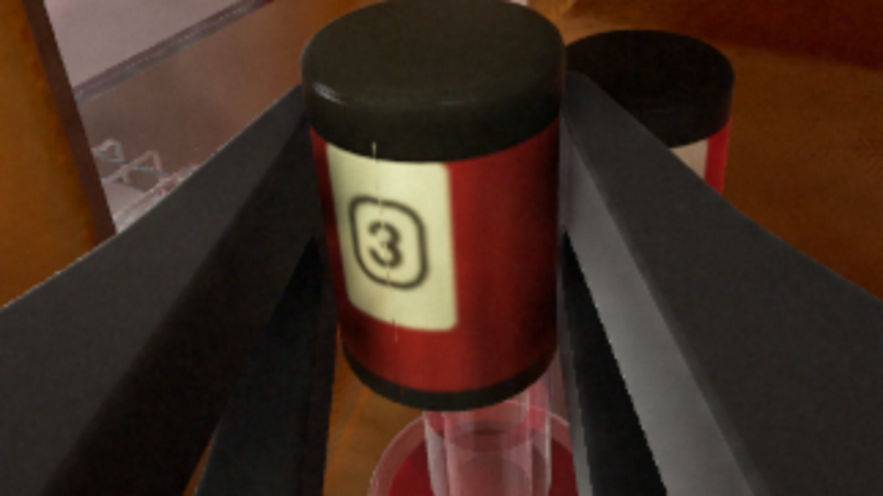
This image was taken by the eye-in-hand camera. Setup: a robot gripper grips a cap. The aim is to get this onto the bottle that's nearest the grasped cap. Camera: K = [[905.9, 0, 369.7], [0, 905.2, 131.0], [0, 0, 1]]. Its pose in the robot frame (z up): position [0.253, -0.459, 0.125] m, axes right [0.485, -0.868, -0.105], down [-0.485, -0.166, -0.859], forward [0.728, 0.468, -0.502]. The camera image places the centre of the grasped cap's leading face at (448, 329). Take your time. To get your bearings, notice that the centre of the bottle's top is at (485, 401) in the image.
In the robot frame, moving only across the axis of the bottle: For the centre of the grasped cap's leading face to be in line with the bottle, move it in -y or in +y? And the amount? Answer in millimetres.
-y, 3 mm
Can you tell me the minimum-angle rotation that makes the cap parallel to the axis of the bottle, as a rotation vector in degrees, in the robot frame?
[0, -1, 0]
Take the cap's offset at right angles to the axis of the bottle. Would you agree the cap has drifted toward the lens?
No
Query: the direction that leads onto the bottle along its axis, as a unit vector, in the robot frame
[0.00, 0.00, -1.00]
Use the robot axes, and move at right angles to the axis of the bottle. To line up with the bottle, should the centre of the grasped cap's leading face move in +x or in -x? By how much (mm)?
0 mm
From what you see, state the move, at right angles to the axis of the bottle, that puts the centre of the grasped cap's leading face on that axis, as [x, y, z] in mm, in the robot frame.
[0.1, -3.5, 0.0]
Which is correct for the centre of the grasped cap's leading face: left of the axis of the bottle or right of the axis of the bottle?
left
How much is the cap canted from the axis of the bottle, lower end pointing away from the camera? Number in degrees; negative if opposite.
-1
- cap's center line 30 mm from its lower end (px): (430, 57)
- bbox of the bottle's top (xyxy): [422, 355, 550, 452]
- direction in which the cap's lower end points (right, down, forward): [0.09, 0.87, 0.49]
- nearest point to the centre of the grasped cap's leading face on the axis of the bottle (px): (481, 338)
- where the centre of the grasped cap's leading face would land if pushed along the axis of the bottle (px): (453, 391)
